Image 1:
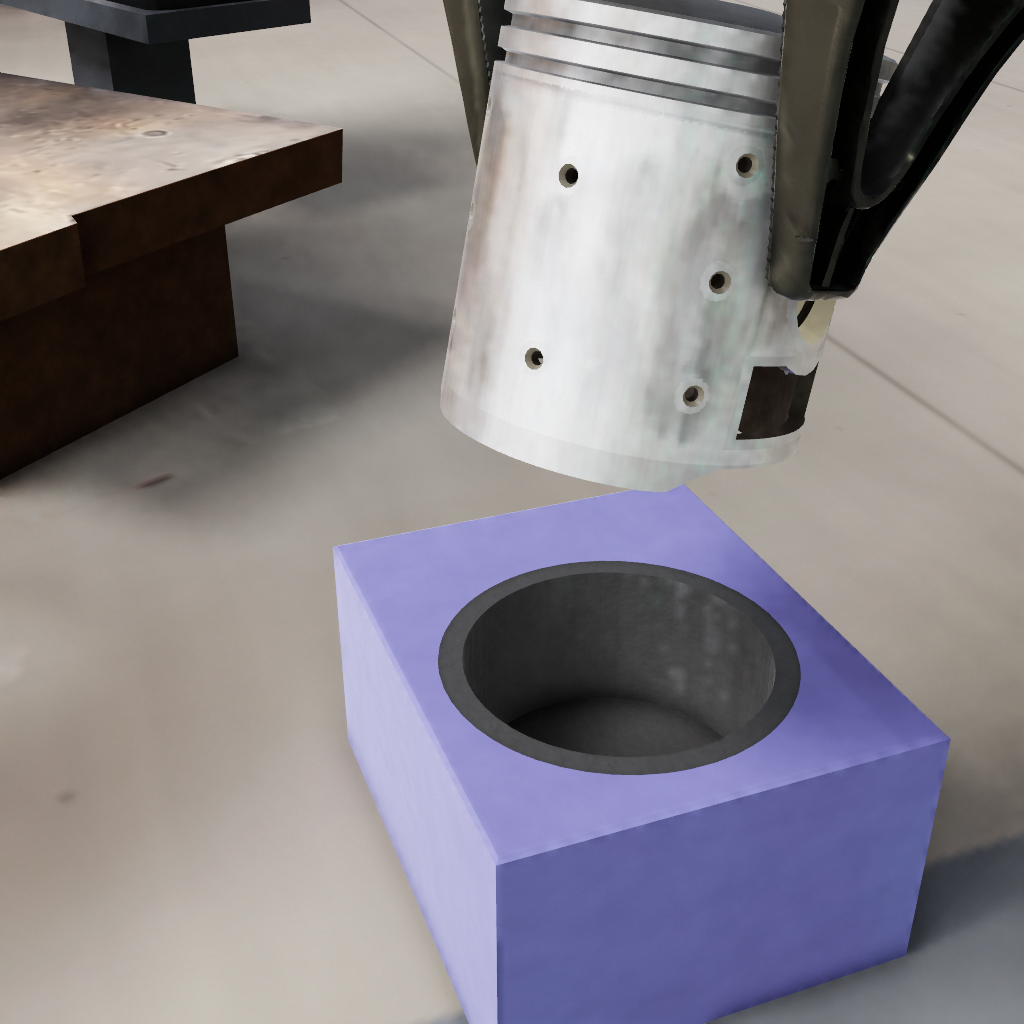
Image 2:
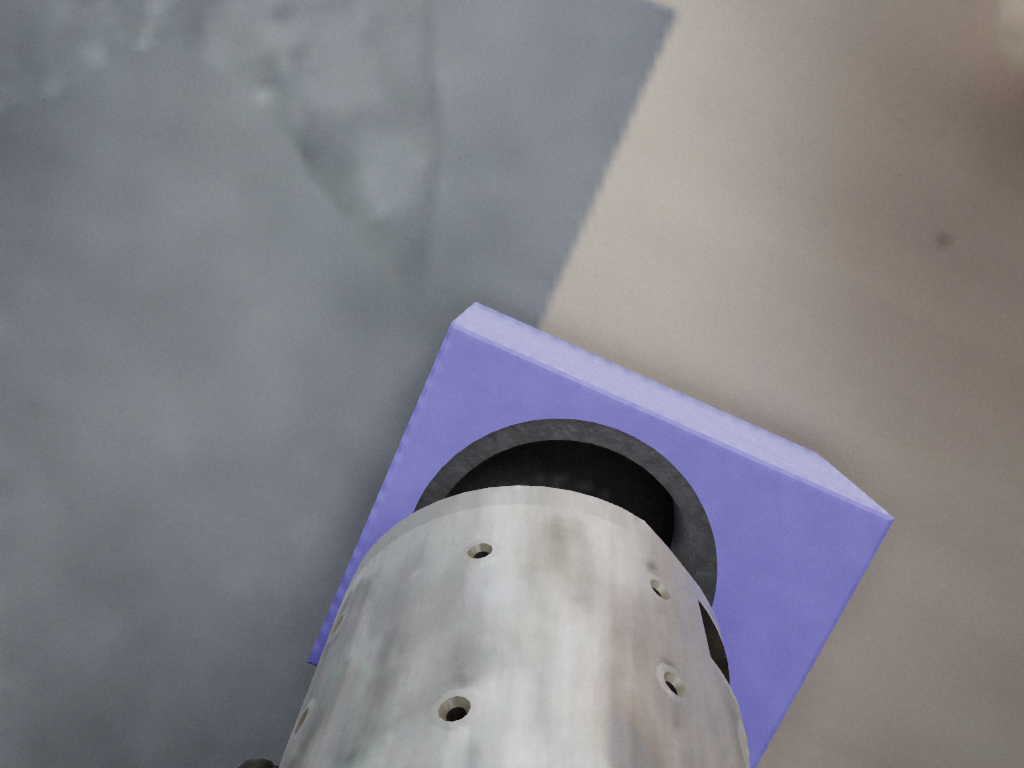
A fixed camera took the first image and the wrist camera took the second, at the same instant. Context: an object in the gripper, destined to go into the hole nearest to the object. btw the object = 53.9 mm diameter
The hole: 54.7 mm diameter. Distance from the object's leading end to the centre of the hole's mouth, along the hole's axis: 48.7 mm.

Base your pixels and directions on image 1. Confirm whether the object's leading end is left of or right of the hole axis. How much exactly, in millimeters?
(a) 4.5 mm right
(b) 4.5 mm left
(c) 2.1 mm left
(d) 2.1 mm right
c

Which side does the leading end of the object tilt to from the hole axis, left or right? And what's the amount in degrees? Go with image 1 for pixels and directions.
left, 9 degrees

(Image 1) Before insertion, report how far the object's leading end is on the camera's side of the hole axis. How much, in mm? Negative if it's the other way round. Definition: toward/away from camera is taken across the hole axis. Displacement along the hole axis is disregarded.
9.8

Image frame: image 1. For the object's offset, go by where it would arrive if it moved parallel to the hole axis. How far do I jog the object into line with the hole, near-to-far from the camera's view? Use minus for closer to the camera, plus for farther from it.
+9.8 mm

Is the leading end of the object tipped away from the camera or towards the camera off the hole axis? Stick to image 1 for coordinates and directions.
towards

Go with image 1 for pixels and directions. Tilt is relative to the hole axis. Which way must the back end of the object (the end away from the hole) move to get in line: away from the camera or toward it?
Toward it
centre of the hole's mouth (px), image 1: (617, 655)
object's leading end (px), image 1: (614, 430)
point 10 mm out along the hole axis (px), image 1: (619, 607)
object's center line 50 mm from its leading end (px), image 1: (686, 90)
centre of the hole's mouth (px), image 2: (558, 571)
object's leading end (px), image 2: (527, 648)
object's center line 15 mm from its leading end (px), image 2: (521, 730)
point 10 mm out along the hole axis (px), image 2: (558, 592)
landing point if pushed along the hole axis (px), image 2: (535, 529)
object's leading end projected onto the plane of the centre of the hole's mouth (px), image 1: (604, 688)

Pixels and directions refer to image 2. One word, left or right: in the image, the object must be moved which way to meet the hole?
right

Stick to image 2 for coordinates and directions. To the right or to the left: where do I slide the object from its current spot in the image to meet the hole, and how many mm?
To the right, 4.9 mm
